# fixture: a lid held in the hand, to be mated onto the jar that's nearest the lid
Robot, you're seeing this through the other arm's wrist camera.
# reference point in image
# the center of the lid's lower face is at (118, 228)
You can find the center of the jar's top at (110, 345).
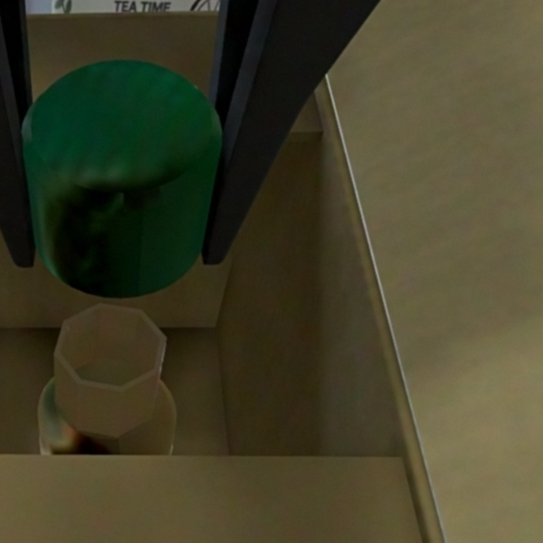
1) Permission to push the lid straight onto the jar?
No. Tilt the lid's back end 8 degrees away from the viewer, pivoting on its leading end. Move the lid 3.8 mm away from the viewer. Then push it straight on.
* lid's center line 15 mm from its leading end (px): (121, 164)
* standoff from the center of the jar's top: 36.8 mm
